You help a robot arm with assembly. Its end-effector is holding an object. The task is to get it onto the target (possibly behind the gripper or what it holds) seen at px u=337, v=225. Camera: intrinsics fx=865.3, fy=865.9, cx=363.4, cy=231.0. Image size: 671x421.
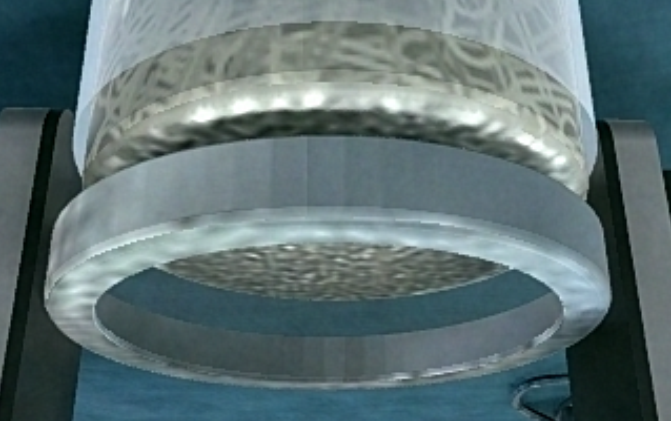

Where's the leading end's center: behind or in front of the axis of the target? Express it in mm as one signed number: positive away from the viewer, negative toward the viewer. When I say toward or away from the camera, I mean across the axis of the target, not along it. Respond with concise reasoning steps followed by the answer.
Leading end at (331, 265), target at (337, 225)
Gap along the axis ≈ 2.9 mm
Pushed straight on, it lands at (331, 242)
Its miss has a component of 17.4 px away from the viewer
Scale that way ≈ 3.39 px/mm
Offset = 17.4 / 3.39 = 5.1 mm
Final answer: +5.1

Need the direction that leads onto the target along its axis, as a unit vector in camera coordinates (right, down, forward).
[-0.01, -0.92, 0.40]

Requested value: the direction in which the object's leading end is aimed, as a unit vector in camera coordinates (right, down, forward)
[-0.02, -0.92, 0.39]
